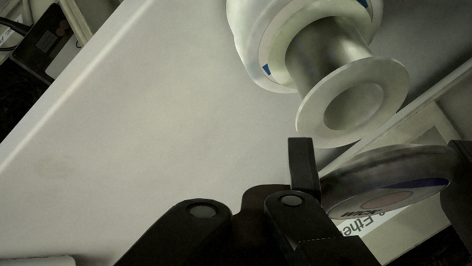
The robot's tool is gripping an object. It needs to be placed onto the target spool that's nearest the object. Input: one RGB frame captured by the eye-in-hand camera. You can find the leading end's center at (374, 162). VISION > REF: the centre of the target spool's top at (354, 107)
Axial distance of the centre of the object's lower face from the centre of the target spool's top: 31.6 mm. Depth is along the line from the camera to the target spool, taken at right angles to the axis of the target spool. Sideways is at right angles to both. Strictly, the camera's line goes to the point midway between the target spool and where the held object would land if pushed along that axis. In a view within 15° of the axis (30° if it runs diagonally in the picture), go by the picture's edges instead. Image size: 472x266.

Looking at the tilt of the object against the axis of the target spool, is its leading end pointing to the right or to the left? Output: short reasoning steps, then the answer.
Leading end at (374, 162)
10 mm back along its center line: (385, 195)
If it were straight, that would be at (390, 191)
The difference has a component of 6.9 px to the left
At about 3.66 px/mm, that's 6.9 / 3.66 = 1.9 mm
Its back end leans asin(1.9 / 10) = 11° that way, so its leading end points to the right
=> Right
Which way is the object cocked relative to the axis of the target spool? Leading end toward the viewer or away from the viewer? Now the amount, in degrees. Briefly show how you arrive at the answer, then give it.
If it were straight, the object would be seen about 63° from end-on
It's seen about 75° from end-on
Its back end leans 75 - 63 = 12° away from the viewer, so its leading end points toward the viewer
=> Toward, 12 degrees
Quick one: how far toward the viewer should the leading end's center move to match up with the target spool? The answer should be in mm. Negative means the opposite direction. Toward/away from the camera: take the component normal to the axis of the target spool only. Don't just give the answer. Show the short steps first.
Leading end at (374, 162), target spool at (354, 107)
Gap along the axis ≈ 31.6 mm
Pushed straight on, it lands at (330, 84)
Its miss has a component of 31.8 px toward the viewer
Scale that way ≈ 1.69 px/mm
Offset = 31.8 / 1.69 = 18.8 mm
=> -18.8
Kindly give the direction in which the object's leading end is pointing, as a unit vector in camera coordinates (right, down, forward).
[-0.21, -0.91, 0.37]
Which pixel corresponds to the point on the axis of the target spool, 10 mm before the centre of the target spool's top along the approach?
(366, 129)
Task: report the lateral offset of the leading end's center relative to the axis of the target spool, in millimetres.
19.0 mm
